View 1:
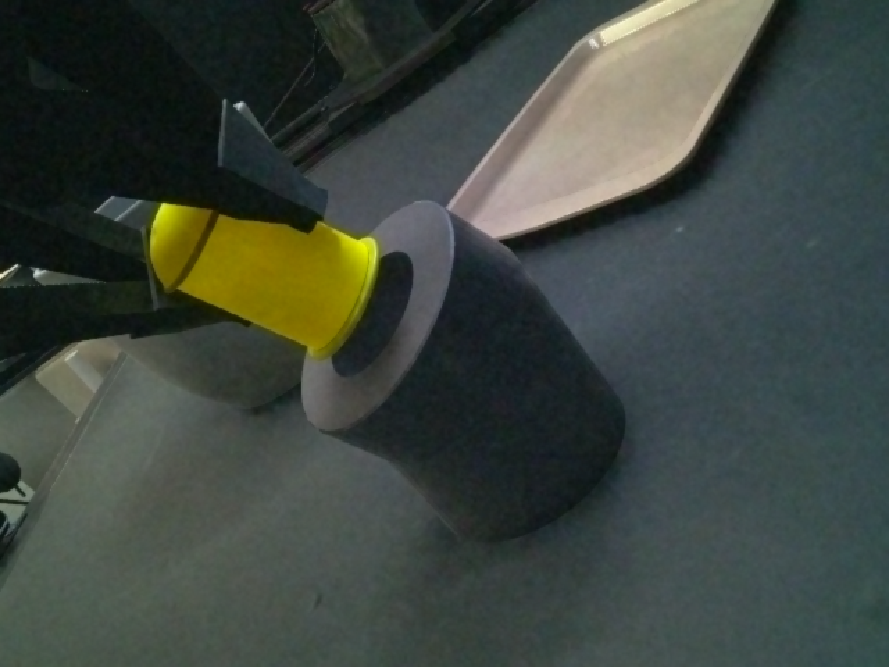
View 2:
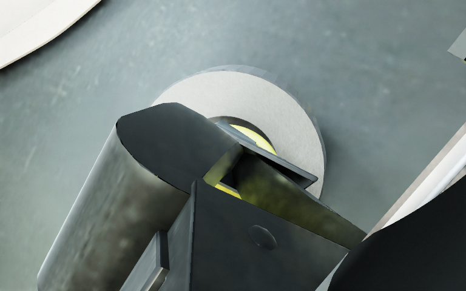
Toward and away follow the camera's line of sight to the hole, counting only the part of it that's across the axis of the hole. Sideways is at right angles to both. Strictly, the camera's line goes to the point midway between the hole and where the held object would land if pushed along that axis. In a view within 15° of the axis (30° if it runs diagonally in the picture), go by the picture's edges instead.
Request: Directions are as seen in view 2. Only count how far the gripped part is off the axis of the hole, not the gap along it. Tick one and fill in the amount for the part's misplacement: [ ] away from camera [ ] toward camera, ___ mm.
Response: Toward camera, 2 mm

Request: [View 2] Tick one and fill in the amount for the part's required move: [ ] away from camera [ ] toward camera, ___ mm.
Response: Away from camera, 2 mm

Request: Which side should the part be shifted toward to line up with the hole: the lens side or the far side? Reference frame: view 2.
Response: the far side

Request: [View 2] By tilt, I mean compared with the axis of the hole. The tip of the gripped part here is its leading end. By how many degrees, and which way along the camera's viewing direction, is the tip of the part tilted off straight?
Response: 4° toward the camera

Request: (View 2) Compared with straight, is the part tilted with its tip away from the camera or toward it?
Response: It's tilted with its tip toward the camera.

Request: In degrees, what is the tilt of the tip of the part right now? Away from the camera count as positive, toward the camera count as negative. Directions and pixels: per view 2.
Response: -4°

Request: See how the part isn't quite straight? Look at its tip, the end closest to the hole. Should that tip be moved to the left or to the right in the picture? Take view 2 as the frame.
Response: Left

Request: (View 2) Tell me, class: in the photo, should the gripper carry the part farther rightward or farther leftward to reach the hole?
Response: It should carry it farther leftward.

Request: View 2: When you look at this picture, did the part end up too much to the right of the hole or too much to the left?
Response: right

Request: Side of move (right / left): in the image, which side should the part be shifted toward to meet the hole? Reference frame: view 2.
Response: Left
